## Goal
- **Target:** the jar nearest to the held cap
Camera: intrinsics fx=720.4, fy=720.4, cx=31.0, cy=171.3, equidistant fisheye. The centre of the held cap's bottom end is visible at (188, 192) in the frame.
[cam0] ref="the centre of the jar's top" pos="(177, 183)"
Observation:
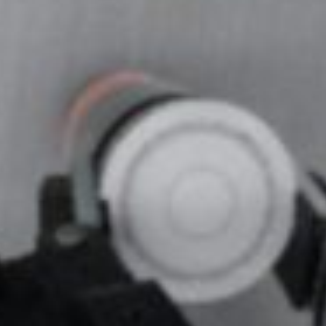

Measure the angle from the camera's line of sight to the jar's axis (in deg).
19.1

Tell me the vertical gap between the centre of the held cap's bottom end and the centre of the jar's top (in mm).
9.9

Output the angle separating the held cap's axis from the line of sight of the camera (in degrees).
14.7

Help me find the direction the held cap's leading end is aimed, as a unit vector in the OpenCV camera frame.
[0.02, -0.14, 0.99]

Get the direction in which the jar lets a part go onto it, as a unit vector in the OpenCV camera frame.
[-0.04, -0.21, 0.98]

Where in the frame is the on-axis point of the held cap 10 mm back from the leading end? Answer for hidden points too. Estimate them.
(198, 201)

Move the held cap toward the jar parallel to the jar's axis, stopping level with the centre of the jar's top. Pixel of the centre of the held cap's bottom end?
(177, 182)
